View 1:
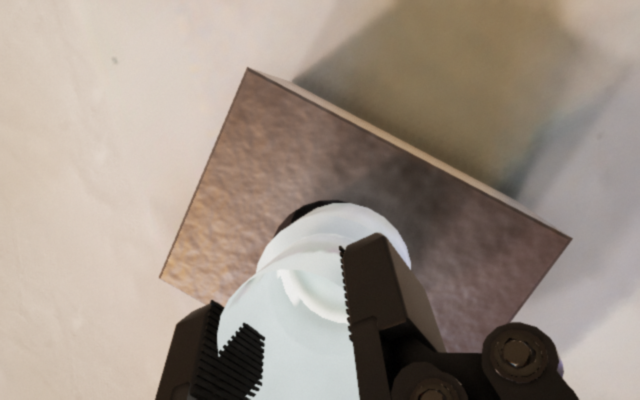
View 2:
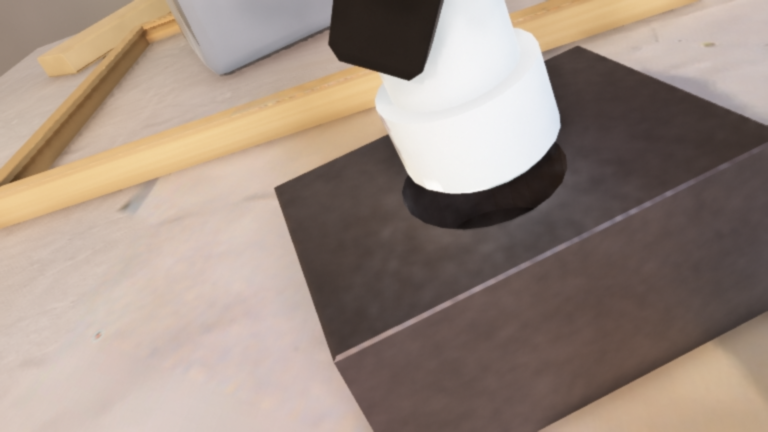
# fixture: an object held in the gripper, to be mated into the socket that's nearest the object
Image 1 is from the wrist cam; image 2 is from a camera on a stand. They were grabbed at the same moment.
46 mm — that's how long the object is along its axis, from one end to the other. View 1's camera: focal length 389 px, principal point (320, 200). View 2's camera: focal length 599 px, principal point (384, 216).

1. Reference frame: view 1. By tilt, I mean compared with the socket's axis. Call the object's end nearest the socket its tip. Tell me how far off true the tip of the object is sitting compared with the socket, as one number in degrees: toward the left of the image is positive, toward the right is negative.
-5°
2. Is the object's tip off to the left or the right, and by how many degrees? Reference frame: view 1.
The right, 5°
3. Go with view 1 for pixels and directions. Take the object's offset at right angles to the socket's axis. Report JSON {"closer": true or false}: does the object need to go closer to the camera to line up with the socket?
{"closer": false}
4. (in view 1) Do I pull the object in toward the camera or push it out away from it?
Push it out away from the camera, 2.8 mm.
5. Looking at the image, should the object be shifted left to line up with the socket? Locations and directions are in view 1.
Yes
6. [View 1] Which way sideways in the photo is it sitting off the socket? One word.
right
